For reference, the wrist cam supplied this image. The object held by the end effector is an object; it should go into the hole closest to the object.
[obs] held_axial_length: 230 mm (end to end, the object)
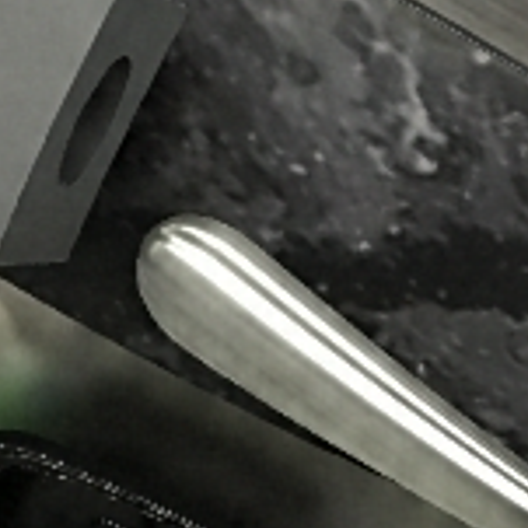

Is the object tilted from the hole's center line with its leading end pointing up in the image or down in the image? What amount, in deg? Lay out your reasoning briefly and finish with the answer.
Leading end at (145, 239)
50 mm back along its center line: (394, 423)
If it were straight, that would be at (408, 400)
The difference has a component of 26.5 px down in the image
At about 6.56 px/mm, that's 26.5 / 6.56 = 4.0 mm
Its rear end leans asin(4.0 / 50) = 5° that way, so its leading end points up in the image
=> 5 degrees up

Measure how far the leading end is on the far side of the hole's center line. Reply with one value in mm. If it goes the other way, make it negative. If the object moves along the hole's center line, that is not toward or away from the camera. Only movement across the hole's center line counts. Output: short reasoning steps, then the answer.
Leading end at (145, 239), hole at (94, 122)
Gap along the axis ≈ 13.0 mm
Pushed straight in, it lands at (86, 200)
Its miss has a component of 33.8 px away from the camera
Scale that way ≈ 2.92 px/mm
Offset = 33.8 / 2.92 = 11.6 mm
=> 11.6
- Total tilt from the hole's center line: 5 degrees
